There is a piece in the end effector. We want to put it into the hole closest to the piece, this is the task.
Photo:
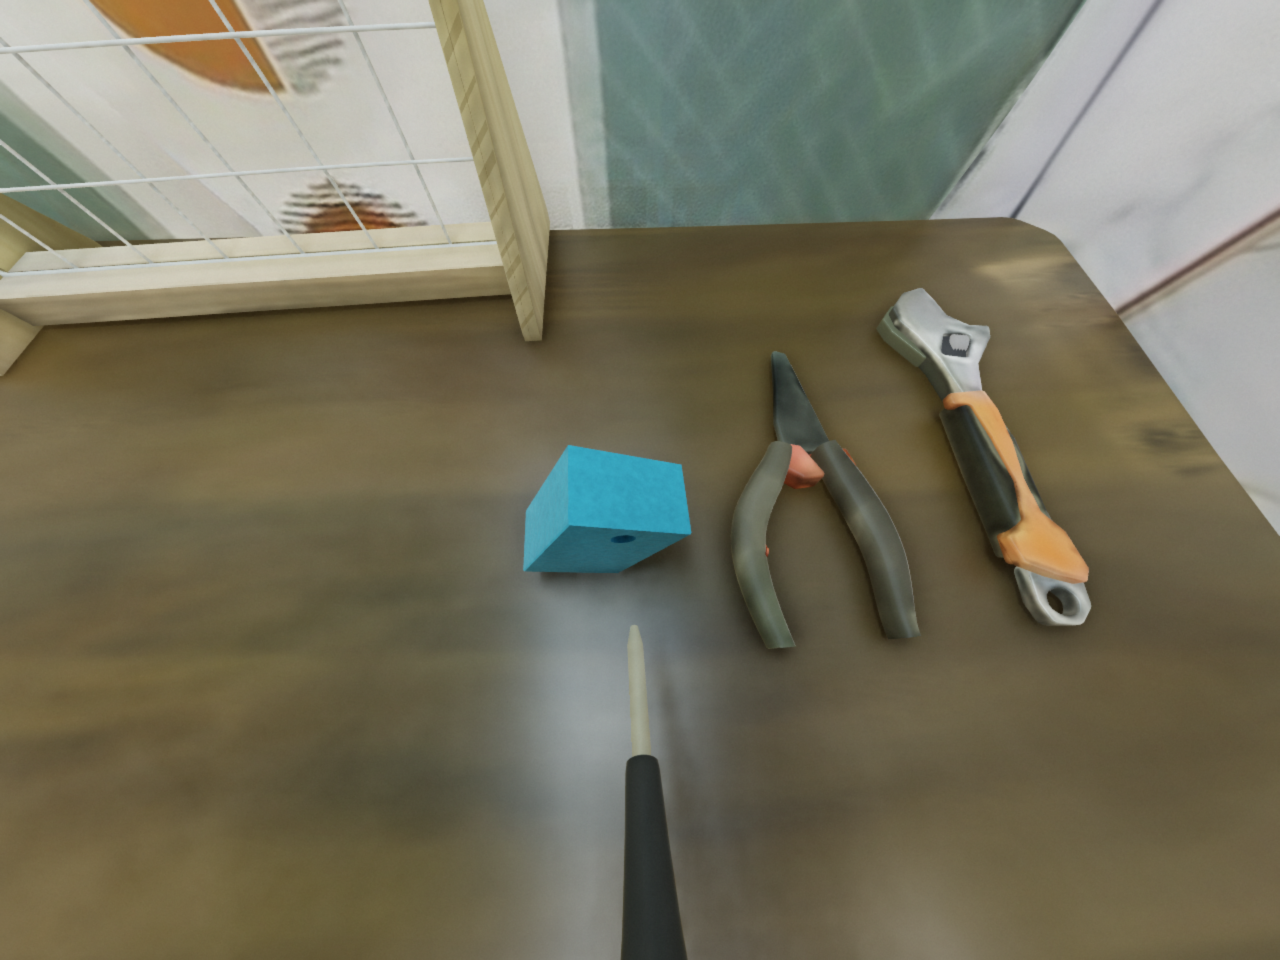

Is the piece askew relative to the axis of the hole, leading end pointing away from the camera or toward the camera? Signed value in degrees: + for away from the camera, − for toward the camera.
26
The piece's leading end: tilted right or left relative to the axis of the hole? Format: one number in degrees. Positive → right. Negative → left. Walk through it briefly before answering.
Leading end at [634, 626]
50 mm back along its center line: [647, 847]
If it were straight, that would be at [649, 834]
The difference has a component of 3.4 px left
At about 4.3 px/mm, that's 3.4 / 4.3 = 0.8 mm
Its tail end leans asin(0.8 / 50) = 1° that way, so its leading end points right
=> 1
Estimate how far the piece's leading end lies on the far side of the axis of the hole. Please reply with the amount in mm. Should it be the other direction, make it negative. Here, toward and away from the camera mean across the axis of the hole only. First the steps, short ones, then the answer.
Leading end at [634, 626], hole at [623, 539]
Gap along the axis ≈ 29.4 mm
Pushed straight in, it lands at [627, 535]
Its miss has a component of 3.2 px toward the camera
Scale that way ≈ 0.83 px/mm
Offset = 3.2 / 0.83 = 3.9 mm
=> -3.9
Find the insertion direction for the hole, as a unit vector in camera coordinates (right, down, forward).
[-0.08, -0.90, 0.42]
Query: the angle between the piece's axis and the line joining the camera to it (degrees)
60°
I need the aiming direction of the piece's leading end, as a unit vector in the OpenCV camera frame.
[-0.07, -0.63, 0.77]
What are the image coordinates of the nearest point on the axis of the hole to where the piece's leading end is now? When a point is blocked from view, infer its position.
[629, 628]
